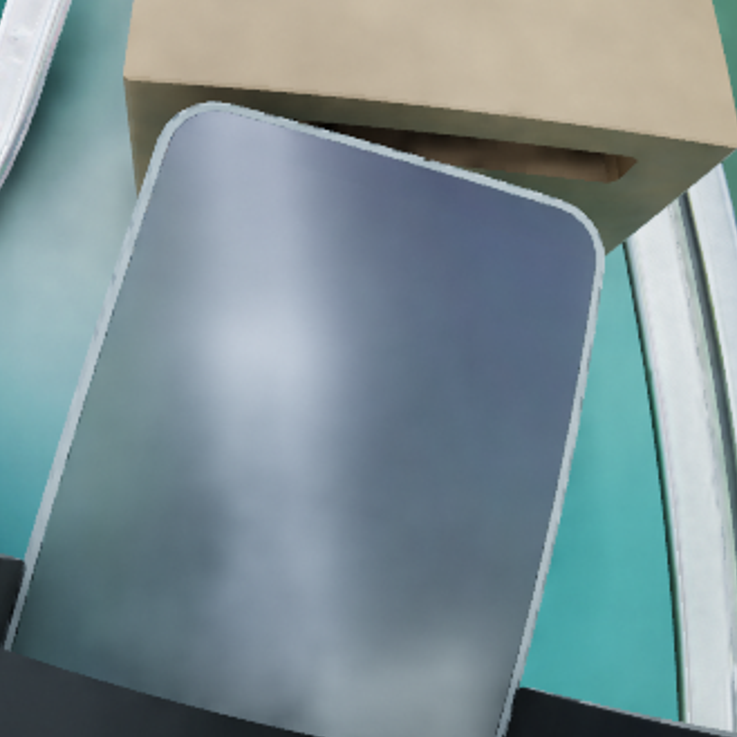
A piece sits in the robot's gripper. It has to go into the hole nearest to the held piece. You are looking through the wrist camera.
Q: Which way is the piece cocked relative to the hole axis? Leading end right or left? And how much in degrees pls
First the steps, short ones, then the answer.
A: Leading end at (395, 160)
50 mm back along its center line: (318, 468)
If it were straight, that would be at (392, 478)
The difference has a component of 73.4 px left
At about 6.94 px/mm, that's 73.4 / 6.94 = 10.6 mm
Its back end leans asin(10.6 / 50) = 12° that way, so its leading end points right
Answer: 12° right
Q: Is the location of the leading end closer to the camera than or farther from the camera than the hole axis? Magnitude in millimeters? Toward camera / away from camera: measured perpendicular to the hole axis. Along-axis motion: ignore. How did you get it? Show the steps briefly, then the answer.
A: Leading end at (395, 160), hole at (436, 149)
Gap along the axis ≈ 8.3 mm
Pushed straight in, it lands at (394, 114)
Its miss has a component of 35.3 px closer to the camera
Scale that way ≈ 2.75 px/mm
Offset = 35.3 / 2.75 = 12.8 mm
Answer: 12.8 mm closer
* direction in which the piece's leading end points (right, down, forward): [0.26, -0.92, 0.28]
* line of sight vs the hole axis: 63°
